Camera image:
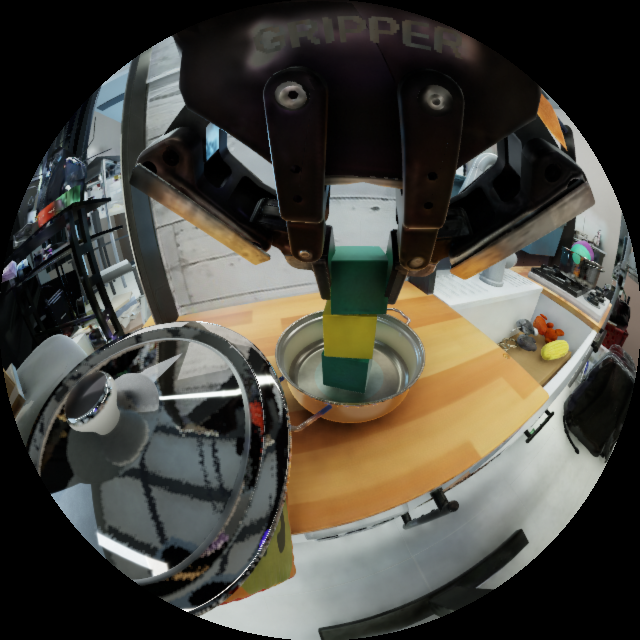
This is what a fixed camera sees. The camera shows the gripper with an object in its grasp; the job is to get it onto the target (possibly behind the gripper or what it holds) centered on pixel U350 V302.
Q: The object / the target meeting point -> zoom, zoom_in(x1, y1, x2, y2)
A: zoom_in(310, 230, 440, 360)
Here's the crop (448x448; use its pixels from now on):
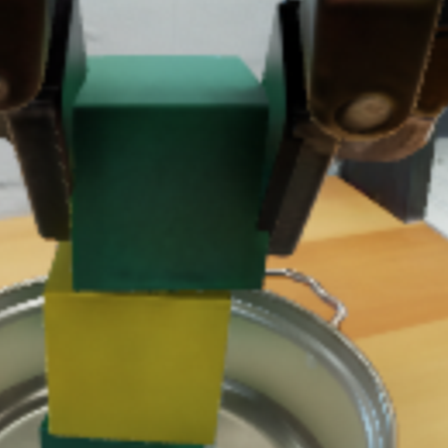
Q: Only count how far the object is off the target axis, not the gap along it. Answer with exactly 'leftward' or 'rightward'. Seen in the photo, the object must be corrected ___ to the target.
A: leftward
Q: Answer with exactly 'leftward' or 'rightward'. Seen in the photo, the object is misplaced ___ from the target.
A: rightward
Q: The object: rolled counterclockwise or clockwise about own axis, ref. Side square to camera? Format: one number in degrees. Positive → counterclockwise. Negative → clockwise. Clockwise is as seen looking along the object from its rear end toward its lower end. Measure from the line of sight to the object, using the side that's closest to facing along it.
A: 6
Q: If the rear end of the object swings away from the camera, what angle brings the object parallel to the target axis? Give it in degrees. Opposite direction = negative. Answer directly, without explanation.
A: 1
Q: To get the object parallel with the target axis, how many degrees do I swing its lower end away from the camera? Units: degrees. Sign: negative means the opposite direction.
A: -1
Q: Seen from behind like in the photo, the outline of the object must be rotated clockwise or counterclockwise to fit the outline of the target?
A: clockwise
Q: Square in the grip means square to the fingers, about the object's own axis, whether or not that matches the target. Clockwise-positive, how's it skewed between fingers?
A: -7°
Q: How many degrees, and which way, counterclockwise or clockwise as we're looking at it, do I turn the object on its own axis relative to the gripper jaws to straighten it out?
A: 7 degrees clockwise
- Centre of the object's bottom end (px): (161, 247)
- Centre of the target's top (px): (140, 251)
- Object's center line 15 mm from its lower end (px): (163, 163)
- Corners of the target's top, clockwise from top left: (65, 211), (223, 218), (233, 301), (40, 291)
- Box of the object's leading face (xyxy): [72, 209, 264, 294]
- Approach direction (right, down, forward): [0.04, 0.85, 0.53]
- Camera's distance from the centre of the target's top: 12.8 cm
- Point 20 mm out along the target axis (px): (143, 138)
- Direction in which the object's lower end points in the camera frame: [0.05, 0.84, 0.54]
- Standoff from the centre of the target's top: 1.2 mm
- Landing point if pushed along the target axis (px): (160, 254)
